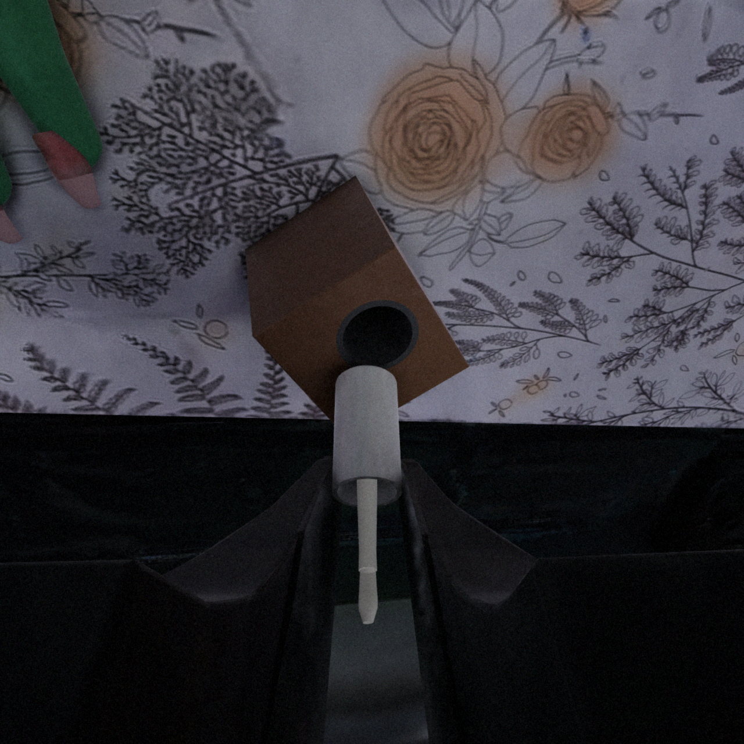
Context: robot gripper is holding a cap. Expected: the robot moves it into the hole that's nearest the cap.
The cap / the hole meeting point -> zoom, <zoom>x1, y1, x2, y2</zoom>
<zoom>220, 260, 580, 620</zoom>
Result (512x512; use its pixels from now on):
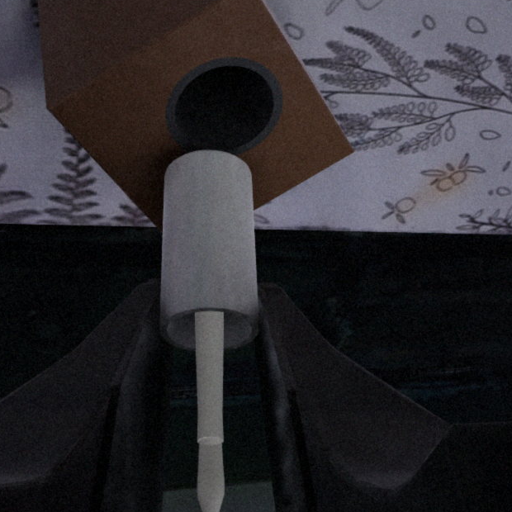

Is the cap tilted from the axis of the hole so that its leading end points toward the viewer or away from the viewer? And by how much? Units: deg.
Toward, 12 deg

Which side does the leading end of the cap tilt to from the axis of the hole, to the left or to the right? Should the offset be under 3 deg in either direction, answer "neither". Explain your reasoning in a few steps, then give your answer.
Leading end at [208, 174]
50 mm back along its center line: [210, 459]
If it were straight, that would be at [284, 406]
The difference has a component of 92.4 px to the left
At about 7.4 px/mm, that's 92.4 / 7.4 = 12.5 mm
Its rear end leans asin(12.5 / 50) = 14° that way, so its leading end points to the right
Answer: Right

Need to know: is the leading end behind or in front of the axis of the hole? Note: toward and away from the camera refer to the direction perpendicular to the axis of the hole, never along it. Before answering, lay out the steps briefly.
Leading end at [208, 174], hole at [224, 109]
Gap along the axis ≈ 5.9 mm
Pushed straight in, it lands at [201, 154]
Its miss has a component of 34.2 px away from the viewer
Scale that way ≈ 4.45 px/mm
Offset = 34.2 / 4.45 = 7.7 mm
Answer: Behind

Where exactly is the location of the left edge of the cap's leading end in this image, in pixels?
[166, 180]

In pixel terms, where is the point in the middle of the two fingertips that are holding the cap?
[210, 269]

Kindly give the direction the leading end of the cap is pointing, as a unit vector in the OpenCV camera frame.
[-0.01, -0.79, 0.62]

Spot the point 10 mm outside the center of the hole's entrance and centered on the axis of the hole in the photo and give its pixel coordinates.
[237, 142]

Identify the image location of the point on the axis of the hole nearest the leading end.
[232, 128]
